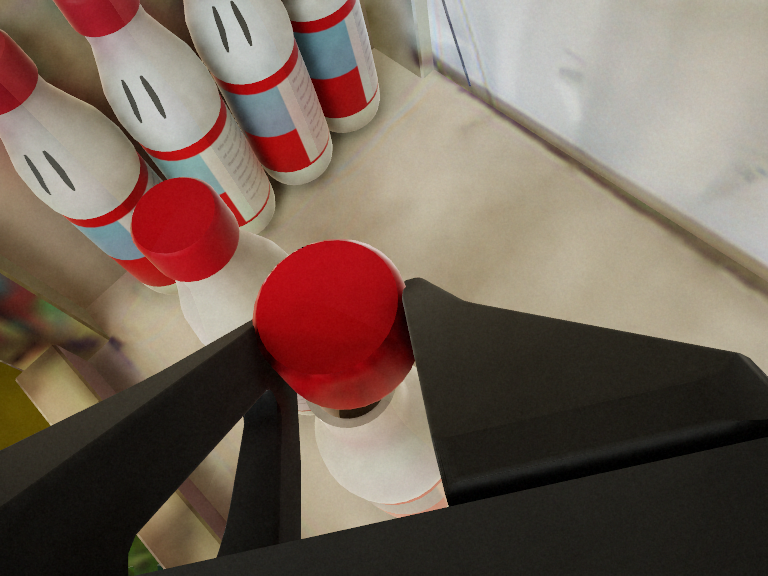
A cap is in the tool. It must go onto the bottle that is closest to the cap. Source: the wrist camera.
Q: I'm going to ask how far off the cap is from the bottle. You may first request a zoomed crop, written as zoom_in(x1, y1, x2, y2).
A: zoom_in(210, 230, 540, 560)
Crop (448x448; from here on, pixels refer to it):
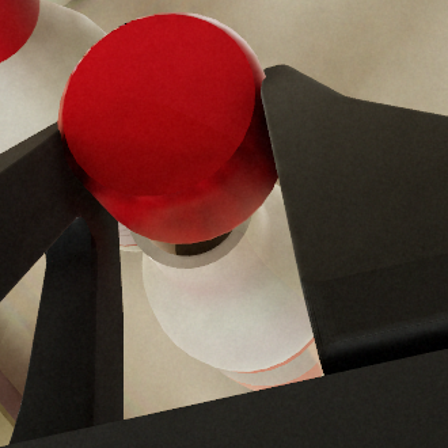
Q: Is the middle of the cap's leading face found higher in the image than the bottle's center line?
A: No
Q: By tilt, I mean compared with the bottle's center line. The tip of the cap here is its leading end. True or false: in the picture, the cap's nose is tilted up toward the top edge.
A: False
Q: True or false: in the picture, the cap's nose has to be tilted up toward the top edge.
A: True
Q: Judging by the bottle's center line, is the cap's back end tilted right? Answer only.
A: No
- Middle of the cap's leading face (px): (187, 146)
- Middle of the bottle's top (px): (188, 203)
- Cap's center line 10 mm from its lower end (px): (167, 116)
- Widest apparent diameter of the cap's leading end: 201 px
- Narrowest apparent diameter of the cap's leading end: 180 px
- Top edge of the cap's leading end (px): (190, 57)
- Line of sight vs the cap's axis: 25°
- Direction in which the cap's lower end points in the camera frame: [0.19, 0.42, 0.89]
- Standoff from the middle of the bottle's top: 33.6 mm
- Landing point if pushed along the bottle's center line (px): (228, 214)
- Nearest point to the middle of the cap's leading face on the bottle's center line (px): (138, 133)
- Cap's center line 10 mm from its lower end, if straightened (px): (170, 118)
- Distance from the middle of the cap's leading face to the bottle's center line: 6.8 mm
